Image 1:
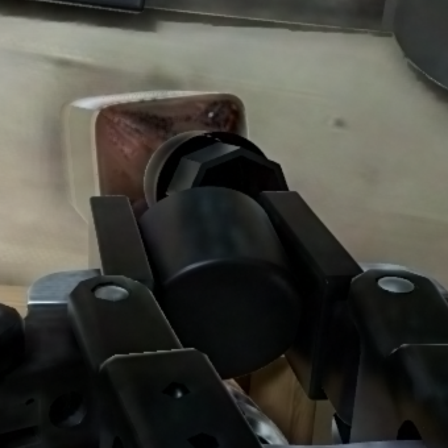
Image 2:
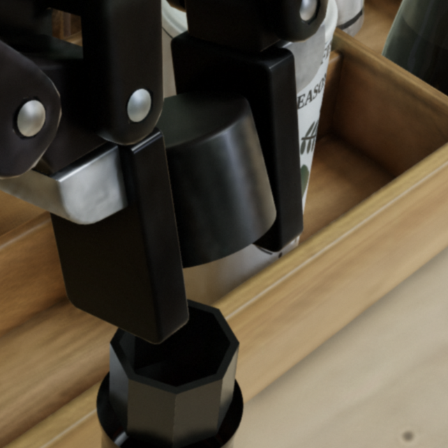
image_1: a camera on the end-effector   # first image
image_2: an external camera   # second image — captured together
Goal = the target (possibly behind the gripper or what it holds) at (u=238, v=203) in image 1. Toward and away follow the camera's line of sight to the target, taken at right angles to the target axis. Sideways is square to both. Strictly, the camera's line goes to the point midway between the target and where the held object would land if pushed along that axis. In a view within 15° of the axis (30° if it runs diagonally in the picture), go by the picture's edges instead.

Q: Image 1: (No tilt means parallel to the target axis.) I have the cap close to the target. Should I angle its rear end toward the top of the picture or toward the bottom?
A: Top
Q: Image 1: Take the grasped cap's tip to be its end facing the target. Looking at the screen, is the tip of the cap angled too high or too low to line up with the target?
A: Too high
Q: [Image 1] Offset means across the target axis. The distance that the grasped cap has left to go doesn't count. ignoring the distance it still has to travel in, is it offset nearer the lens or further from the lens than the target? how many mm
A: nearer the lens, 7.2 mm
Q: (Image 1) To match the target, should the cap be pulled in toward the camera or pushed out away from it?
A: Pushed out
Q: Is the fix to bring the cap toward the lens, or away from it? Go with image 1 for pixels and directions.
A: Away from the lens, 7.2 mm.
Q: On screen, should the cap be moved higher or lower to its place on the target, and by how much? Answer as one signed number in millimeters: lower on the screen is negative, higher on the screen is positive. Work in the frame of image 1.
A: +10.6 mm
